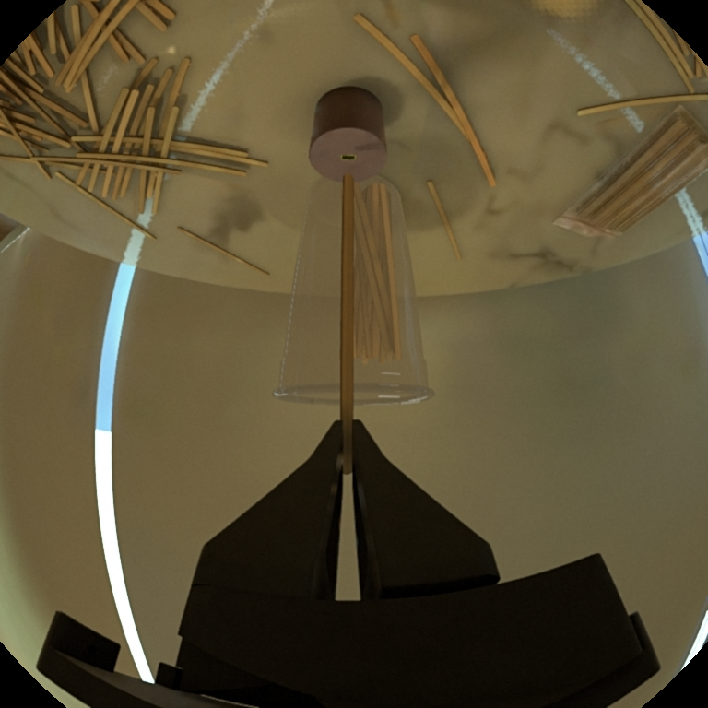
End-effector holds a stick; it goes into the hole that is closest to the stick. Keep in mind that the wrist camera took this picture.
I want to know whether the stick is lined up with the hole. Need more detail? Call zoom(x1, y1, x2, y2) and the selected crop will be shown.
zoom(290, 110, 390, 210)
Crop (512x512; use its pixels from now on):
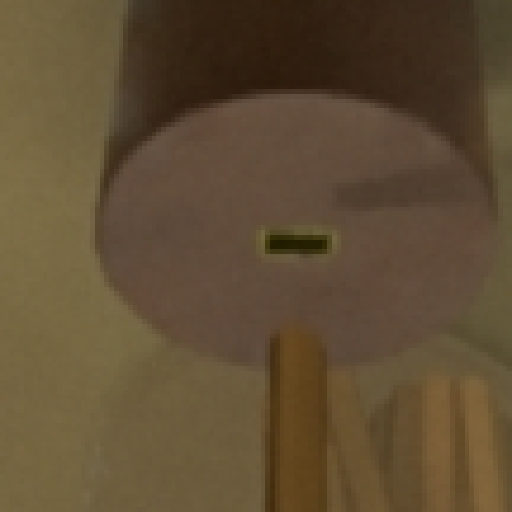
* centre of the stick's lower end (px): (298, 331)
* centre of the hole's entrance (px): (297, 243)
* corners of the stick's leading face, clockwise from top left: (276, 321), (323, 332), (319, 340), (272, 330)
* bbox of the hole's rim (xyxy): [263, 231, 331, 255]
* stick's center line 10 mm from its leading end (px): (297, 411)
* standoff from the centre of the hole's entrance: 17.3 mm
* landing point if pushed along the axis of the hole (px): (299, 217)
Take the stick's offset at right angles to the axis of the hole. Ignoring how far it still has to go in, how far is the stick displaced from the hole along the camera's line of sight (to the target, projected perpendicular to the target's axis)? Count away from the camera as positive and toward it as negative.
-3.7 mm
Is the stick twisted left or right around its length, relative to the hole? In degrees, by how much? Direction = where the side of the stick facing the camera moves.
Can't tell exactly from this view: somewhere between 9° right and 42° right. I'd look again from closer, or from another side.
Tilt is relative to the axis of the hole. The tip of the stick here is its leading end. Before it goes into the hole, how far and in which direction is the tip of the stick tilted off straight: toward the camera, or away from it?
5° toward the camera
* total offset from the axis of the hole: 3.7 mm
